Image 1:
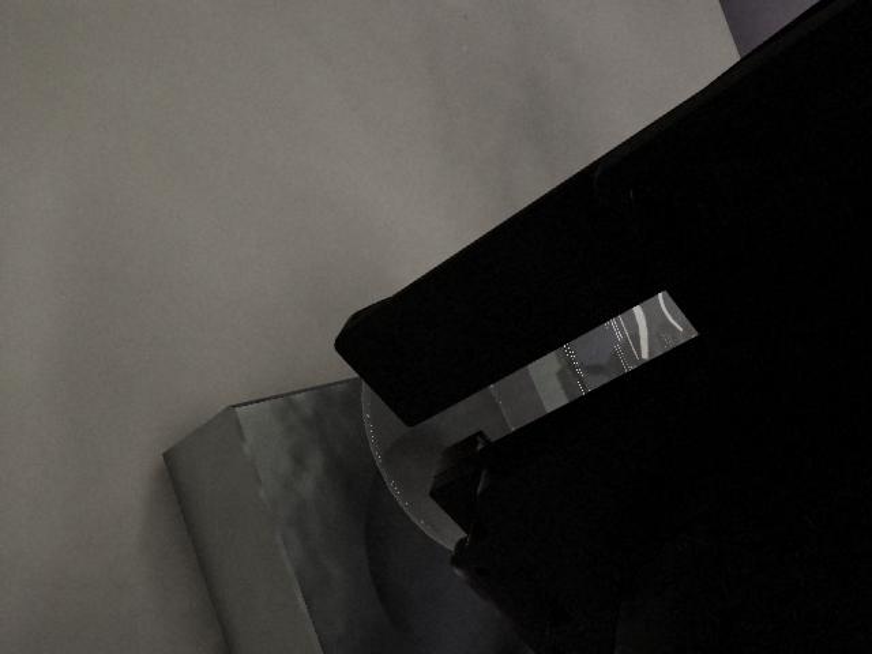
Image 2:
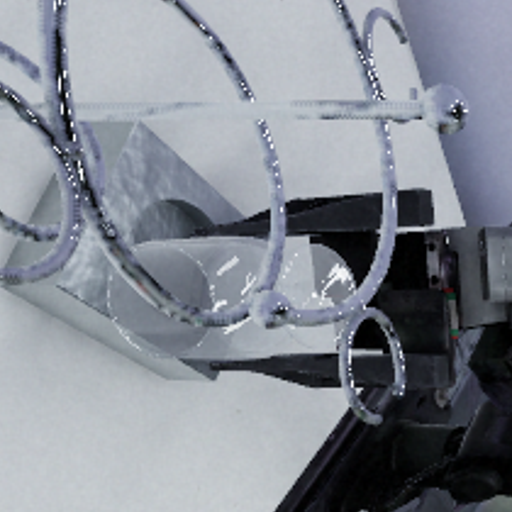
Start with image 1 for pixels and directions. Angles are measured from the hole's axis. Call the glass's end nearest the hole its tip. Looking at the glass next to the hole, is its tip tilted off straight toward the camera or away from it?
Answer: Its tip is tilted off toward the camera.
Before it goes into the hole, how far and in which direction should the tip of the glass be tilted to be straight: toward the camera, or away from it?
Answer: 7.4° away from the camera
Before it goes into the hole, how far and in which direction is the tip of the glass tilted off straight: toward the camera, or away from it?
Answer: 7.4° toward the camera
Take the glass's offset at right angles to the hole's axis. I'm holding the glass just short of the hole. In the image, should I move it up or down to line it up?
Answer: down
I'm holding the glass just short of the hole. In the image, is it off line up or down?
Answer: up
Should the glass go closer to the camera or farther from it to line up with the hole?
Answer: Closer
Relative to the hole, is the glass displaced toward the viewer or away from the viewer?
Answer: Away from the viewer
